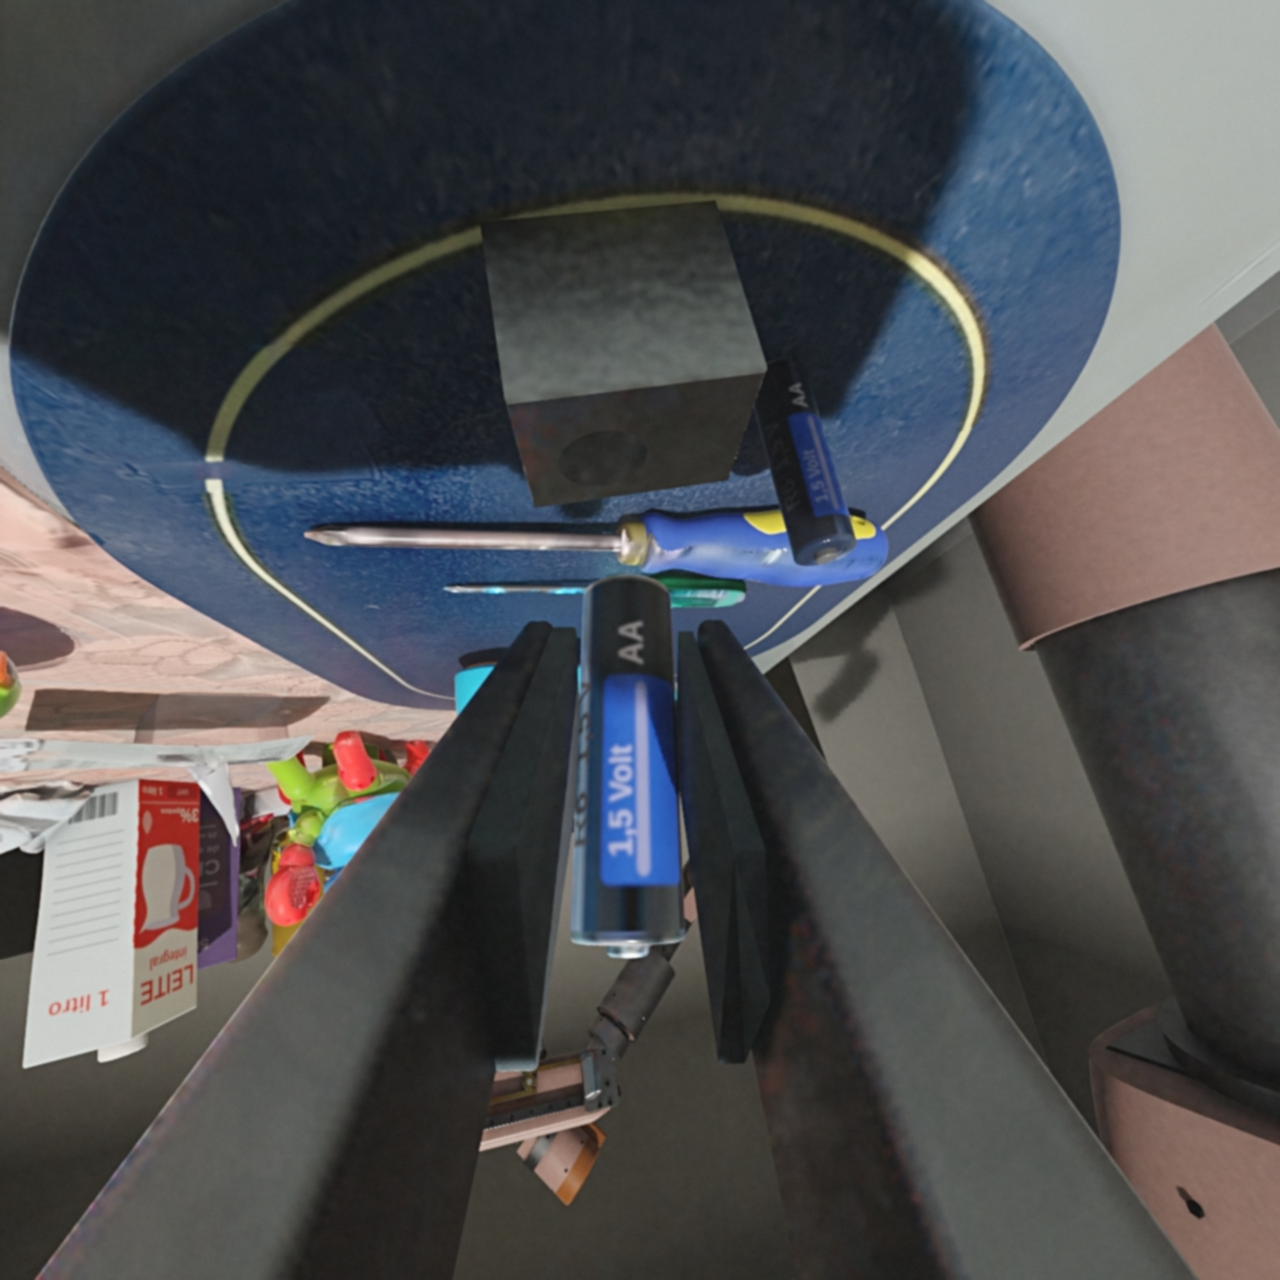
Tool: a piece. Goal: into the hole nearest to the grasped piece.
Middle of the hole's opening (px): [603, 460]
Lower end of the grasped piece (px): [627, 595]
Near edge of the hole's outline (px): [597, 431]
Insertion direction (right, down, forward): [-0.18, -0.94, 0.28]
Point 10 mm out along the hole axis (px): [612, 509]
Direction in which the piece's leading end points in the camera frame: [-0.01, -0.90, 0.43]
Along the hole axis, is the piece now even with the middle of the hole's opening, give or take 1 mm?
No
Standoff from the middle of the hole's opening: 26.5 mm
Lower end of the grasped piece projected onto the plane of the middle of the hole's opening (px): [600, 455]
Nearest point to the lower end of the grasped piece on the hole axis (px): [629, 598]
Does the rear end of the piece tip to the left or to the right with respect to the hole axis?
Left
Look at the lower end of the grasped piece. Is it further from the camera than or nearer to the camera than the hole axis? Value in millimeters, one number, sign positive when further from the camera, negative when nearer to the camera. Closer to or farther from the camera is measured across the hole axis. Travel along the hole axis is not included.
-1.5
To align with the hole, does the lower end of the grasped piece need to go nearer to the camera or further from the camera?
Further
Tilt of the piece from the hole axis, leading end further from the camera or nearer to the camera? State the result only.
Further
